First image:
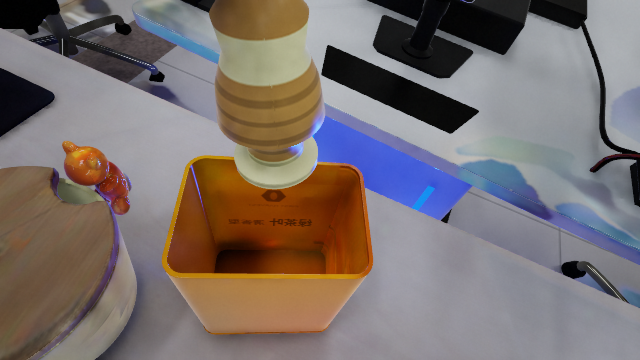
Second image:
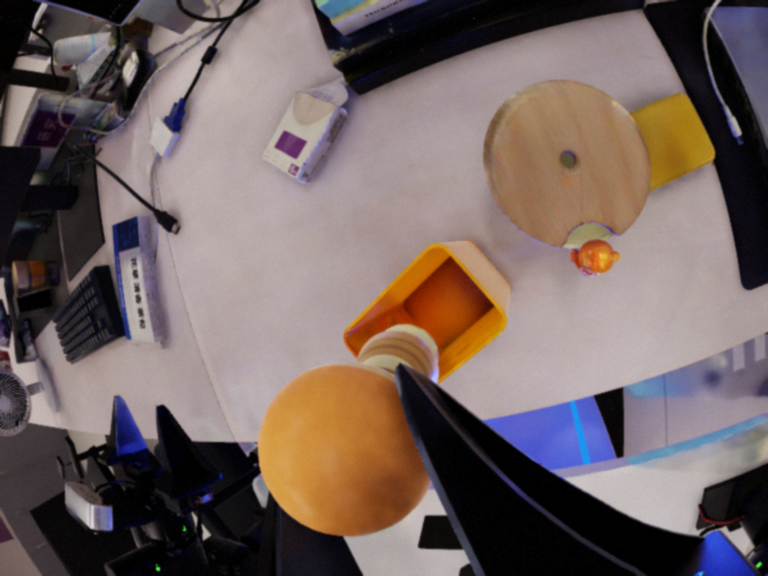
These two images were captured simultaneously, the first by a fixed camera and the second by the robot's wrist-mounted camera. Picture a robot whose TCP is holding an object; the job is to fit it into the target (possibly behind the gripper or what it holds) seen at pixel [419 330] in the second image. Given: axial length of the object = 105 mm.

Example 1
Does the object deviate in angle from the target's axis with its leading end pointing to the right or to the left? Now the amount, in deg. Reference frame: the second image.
7° left
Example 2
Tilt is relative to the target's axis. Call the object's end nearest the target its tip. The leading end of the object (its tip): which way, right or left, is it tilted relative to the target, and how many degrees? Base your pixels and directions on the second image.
Left, 7°
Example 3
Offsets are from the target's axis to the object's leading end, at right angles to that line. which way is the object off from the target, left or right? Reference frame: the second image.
right
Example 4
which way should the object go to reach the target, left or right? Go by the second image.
left
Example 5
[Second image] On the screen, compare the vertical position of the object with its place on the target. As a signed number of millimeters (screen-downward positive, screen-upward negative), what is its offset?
+2.3 mm
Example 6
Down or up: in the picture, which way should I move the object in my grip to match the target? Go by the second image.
up
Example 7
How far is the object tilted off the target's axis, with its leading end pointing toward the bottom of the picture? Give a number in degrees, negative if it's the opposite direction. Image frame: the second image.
2
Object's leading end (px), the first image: x=277, y=156
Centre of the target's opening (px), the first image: x=275, y=212
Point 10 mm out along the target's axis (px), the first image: x=276, y=200
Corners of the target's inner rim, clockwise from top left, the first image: x=190, y=157, x=358, y=166, x=372, y=274, x=163, y=273
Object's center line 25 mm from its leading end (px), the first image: x=270, y=101
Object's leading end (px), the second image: x=406, y=355
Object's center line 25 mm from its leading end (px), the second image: x=394, y=373
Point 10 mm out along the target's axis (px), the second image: x=414, y=335
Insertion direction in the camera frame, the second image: [0.36, -0.14, 0.92]
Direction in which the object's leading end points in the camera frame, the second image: [0.24, -0.11, 0.97]
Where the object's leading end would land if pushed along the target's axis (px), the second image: x=425, y=335
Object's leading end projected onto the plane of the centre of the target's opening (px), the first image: x=274, y=204
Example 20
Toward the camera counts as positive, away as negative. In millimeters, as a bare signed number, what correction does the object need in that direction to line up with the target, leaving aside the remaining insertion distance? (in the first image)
4.0
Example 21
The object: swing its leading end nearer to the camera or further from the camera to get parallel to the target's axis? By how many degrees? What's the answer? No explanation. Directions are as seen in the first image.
4° further
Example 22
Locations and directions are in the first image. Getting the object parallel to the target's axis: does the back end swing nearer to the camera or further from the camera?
Nearer
